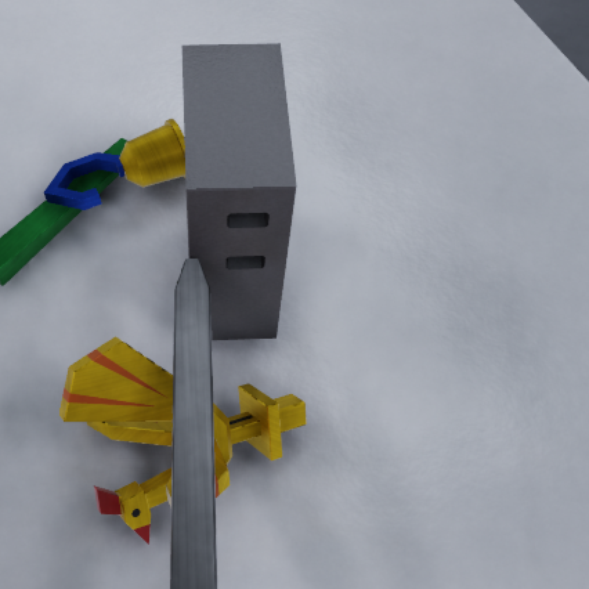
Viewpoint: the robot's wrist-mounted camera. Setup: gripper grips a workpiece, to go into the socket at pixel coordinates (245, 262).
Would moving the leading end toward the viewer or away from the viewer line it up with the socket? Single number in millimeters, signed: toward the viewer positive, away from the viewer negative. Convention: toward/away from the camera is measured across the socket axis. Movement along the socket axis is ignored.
-2.8
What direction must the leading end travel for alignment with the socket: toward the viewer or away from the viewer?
away
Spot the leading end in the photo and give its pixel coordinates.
(192, 263)
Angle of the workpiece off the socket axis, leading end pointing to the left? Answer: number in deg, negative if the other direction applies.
-1
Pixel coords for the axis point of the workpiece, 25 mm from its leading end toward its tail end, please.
(192, 329)
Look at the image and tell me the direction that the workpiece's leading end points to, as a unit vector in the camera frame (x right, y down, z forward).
[-0.03, -0.78, 0.63]
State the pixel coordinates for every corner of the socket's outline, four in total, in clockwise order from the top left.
(226, 256), (265, 255), (264, 268), (225, 269)
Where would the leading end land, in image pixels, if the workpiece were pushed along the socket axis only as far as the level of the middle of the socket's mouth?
(192, 259)
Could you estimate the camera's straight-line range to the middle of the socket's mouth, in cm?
25.0 cm
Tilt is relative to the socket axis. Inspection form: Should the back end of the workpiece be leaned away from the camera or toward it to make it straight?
The back end should be leaned 9° away from the camera.
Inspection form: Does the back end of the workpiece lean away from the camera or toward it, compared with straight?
The back end leans 9° toward the camera.
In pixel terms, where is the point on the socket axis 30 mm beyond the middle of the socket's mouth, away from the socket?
(251, 352)
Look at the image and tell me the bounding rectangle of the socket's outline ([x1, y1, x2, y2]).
[225, 255, 265, 269]
